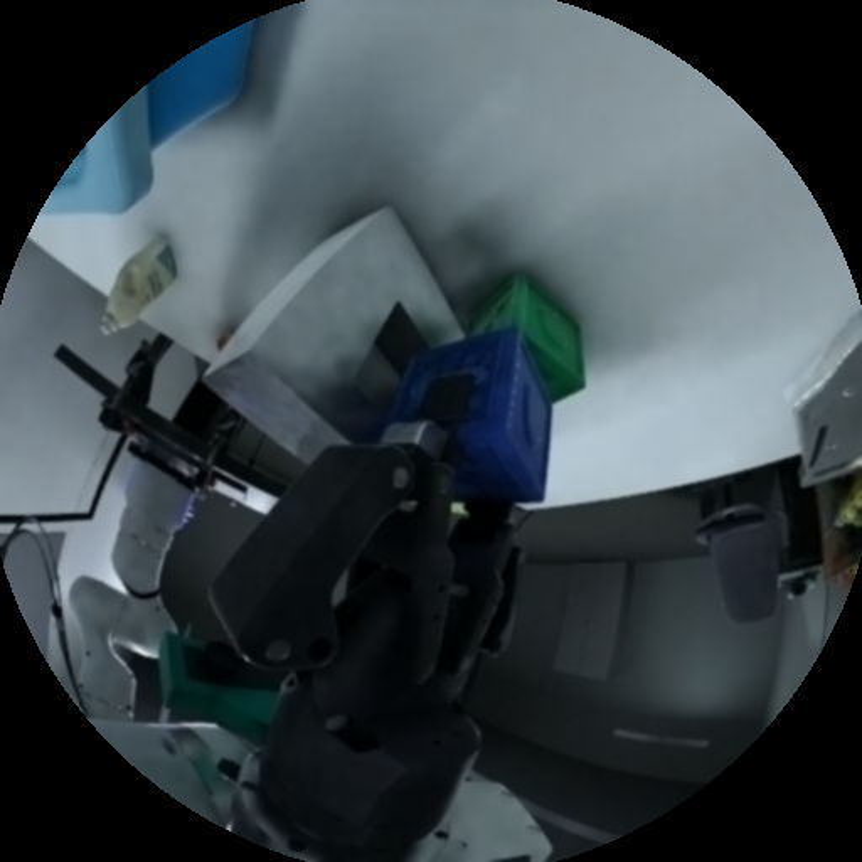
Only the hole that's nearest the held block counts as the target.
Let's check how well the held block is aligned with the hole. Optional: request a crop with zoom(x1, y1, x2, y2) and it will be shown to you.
zoom(250, 150, 670, 570)
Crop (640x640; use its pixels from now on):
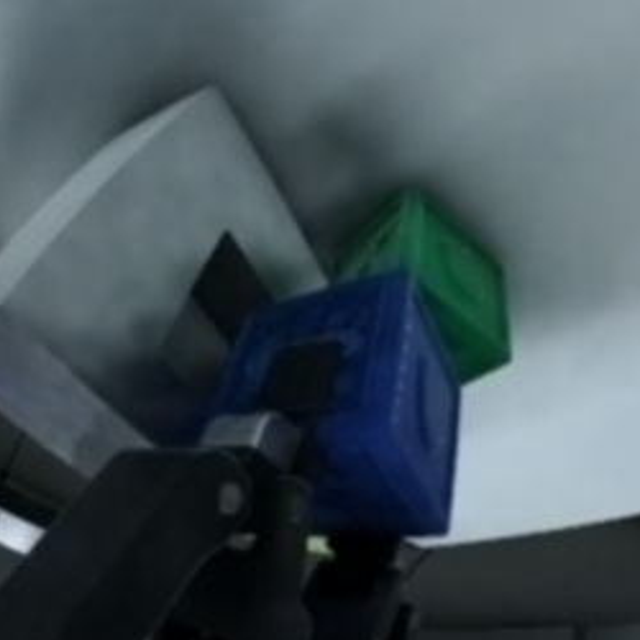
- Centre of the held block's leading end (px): [270, 426]
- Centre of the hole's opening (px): [242, 343]
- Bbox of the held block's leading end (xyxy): [186, 309, 326, 537]
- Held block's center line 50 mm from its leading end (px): [422, 410]
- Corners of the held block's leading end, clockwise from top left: [247, 309], [326, 408], [292, 537], [186, 455]
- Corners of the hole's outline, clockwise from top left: [226, 227], [298, 339], [258, 460], [156, 351]
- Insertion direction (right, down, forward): [-0.85, 0.03, 0.52]
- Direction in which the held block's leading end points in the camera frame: [-0.81, 0.09, 0.58]
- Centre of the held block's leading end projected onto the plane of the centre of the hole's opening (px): [252, 427]

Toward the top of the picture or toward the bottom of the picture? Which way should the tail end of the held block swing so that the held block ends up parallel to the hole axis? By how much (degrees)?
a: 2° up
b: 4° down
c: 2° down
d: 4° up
b

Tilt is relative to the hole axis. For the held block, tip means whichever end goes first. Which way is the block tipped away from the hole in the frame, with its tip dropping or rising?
dropping

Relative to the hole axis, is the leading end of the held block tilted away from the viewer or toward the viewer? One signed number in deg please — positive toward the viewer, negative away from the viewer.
-4

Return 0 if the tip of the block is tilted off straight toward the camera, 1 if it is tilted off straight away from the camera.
1
